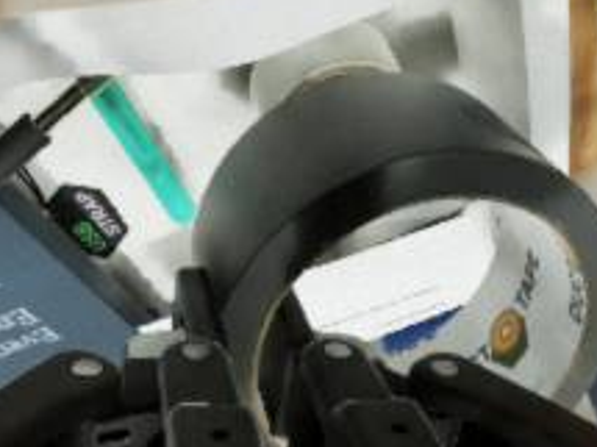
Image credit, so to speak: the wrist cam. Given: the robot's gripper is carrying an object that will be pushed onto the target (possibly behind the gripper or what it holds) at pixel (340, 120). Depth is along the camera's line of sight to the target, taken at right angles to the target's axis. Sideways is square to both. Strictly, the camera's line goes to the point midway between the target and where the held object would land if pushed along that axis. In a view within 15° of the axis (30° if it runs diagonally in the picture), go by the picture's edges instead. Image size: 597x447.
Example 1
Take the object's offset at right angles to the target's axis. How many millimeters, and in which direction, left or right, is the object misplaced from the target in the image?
5 mm, left
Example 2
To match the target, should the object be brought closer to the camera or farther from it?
Farther
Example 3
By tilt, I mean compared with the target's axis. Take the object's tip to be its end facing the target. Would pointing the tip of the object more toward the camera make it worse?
No
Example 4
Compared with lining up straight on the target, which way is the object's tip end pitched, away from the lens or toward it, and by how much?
Away from the lens, 24°
